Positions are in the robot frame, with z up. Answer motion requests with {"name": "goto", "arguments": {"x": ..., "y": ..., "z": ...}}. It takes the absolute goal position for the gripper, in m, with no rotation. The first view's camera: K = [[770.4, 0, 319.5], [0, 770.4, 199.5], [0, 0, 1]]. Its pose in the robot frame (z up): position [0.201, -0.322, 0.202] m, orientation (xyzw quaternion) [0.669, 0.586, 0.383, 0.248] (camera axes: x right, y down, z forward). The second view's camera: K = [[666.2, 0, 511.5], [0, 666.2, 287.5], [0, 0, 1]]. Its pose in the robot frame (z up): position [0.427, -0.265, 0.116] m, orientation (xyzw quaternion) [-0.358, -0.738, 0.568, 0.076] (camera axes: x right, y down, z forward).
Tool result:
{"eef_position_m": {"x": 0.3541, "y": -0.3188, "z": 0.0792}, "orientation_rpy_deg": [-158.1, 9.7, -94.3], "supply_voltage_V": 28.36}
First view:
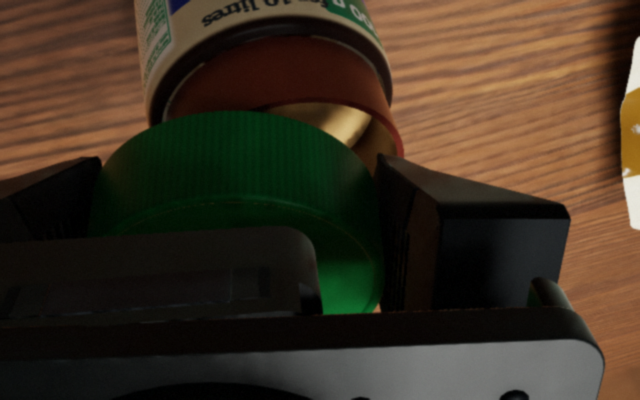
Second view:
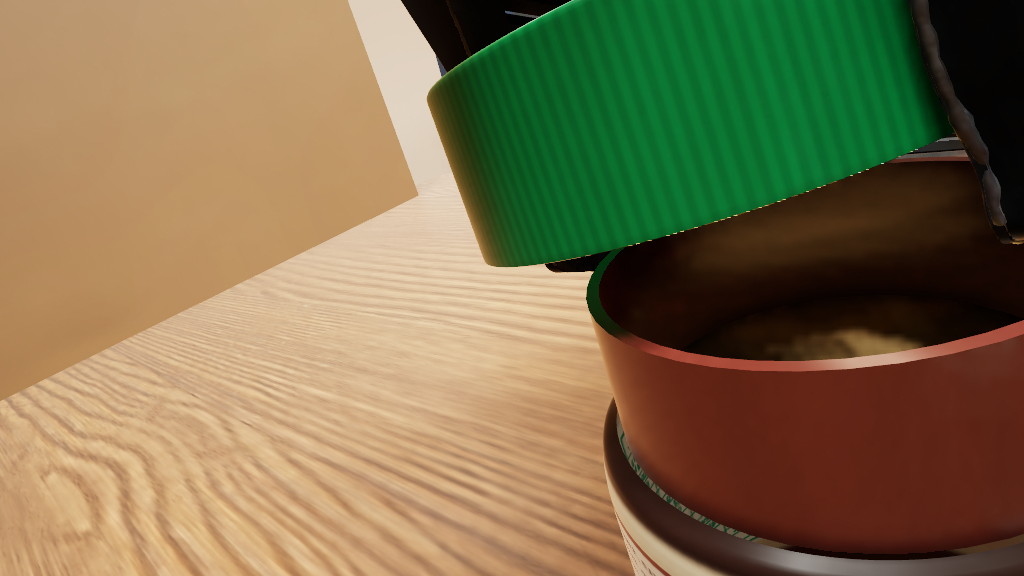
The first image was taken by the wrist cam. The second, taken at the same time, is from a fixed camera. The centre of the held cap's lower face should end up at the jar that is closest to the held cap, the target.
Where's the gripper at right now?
{"x": 0.3541, "y": -0.3188, "z": 0.0792}
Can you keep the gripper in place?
{"name": "goto", "arguments": {"x": 0.3541, "y": -0.3188, "z": 0.0792}}
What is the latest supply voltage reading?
28.36 V
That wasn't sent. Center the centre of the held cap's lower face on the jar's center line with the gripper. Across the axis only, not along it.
{"name": "goto", "arguments": {"x": 0.3564, "y": -0.3039, "z": 0.0792}}
